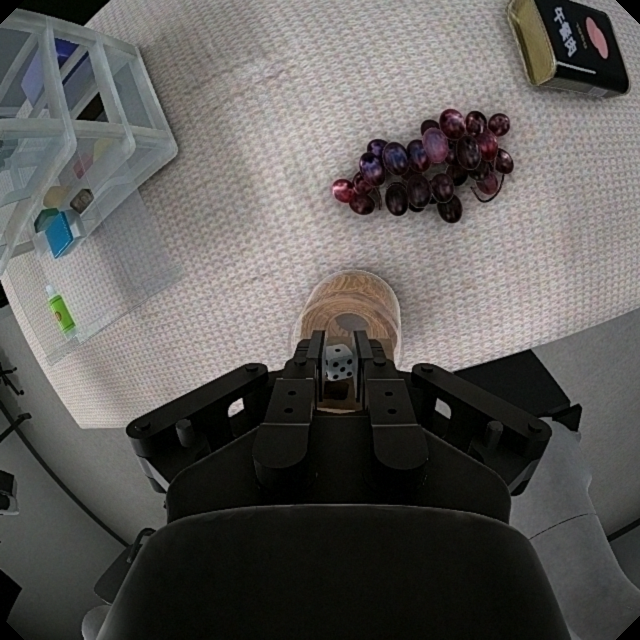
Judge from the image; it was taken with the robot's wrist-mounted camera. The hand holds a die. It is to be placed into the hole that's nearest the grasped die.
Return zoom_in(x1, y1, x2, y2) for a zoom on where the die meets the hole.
zoom_in(290, 340, 390, 440)
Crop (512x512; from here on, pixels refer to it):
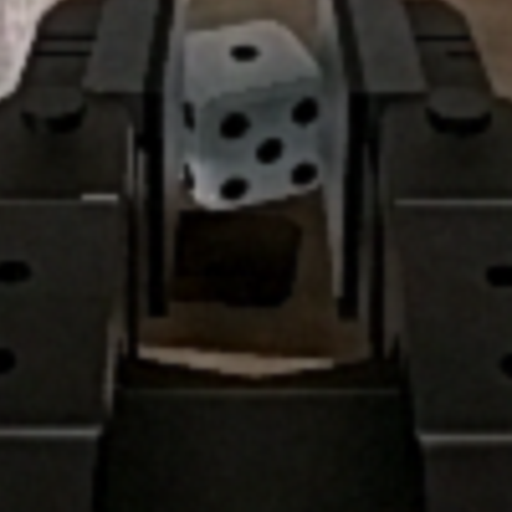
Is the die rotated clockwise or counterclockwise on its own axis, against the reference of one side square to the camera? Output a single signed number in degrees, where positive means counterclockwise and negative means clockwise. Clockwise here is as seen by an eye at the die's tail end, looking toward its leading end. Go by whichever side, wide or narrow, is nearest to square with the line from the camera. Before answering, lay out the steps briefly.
Across its leading end, its midline runs from (181, 185) to (304, 159)
Square to the camera, that would run from (177, 171) to (309, 172)
So it's rolled about 21° counterclockwise
Final answer: 21
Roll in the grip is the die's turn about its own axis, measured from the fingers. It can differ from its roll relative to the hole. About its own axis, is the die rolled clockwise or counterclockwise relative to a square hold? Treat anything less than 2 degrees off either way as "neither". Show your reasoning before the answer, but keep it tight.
Across its leading end, its midline runs from (181, 185) to (304, 159)
Square in the fingers, that would run from (177, 171) to (309, 172)
So it's rolled about 21° counterclockwise
Final answer: counterclockwise
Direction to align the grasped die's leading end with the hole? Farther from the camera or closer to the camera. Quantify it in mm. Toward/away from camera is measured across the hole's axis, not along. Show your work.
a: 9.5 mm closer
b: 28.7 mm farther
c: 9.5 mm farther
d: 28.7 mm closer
Leading end at (243, 172), hole at (222, 256)
Gap along the axis ≈ 4.5 mm
Pushed straight in, it lands at (243, 204)
Its miss has a component of 51.9 px farther from the camera
Scale that way ≈ 5.44 px/mm
Offset = 51.9 / 5.44 = 9.5 mm
Final answer: a
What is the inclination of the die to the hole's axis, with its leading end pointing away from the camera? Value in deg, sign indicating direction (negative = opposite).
1
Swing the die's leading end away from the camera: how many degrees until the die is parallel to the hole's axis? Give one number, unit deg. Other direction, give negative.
-1
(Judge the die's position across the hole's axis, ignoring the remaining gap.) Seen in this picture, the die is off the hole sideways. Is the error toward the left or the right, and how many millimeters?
Toward the right, 2.3 mm
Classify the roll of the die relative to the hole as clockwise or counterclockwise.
counterclockwise
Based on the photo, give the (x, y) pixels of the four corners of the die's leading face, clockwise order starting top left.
(160, 149), (280, 125), (330, 194), (203, 222)
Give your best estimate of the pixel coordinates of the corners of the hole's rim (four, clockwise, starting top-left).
(161, 207), (304, 218), (290, 309), (135, 297)
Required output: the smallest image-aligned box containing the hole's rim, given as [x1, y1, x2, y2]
[135, 207, 304, 309]
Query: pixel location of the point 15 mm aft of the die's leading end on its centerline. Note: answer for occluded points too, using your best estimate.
(244, 55)
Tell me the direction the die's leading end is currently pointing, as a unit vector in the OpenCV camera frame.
[0.02, 0.91, 0.42]
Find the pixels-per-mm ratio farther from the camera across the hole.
5.7
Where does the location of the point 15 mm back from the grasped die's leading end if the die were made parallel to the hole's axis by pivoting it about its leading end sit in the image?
(243, 54)
